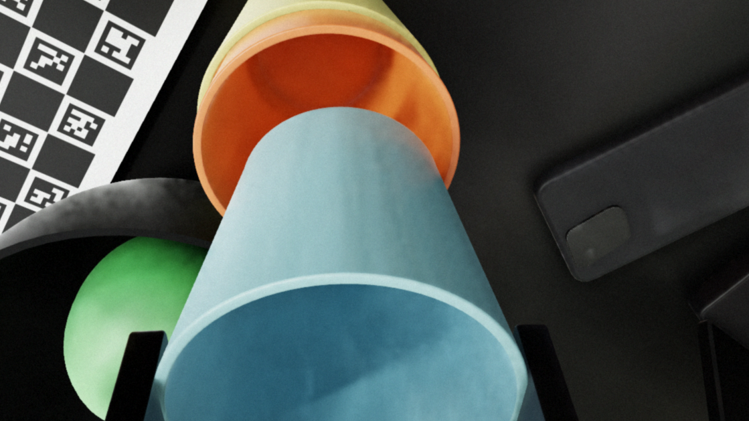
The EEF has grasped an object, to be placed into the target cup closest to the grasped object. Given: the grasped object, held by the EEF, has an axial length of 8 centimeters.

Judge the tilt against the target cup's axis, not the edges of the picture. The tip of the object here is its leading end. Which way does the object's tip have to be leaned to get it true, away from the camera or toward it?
Away

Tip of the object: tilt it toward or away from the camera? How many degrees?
Away, 2°

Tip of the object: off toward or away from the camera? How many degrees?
Toward, 2°

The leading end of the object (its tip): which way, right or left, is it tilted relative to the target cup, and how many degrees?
Right, 4°

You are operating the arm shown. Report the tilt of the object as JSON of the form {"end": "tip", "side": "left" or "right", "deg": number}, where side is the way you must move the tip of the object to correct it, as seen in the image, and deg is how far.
{"end": "tip", "side": "left", "deg": 4}

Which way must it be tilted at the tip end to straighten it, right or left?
left

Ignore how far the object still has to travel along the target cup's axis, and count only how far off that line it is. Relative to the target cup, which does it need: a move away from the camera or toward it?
toward

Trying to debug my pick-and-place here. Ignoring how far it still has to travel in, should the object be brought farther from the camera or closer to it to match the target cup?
Closer

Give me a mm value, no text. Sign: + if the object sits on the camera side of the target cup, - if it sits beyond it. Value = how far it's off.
-10

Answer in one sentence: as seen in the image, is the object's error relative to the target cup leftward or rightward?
Its error is rightward.
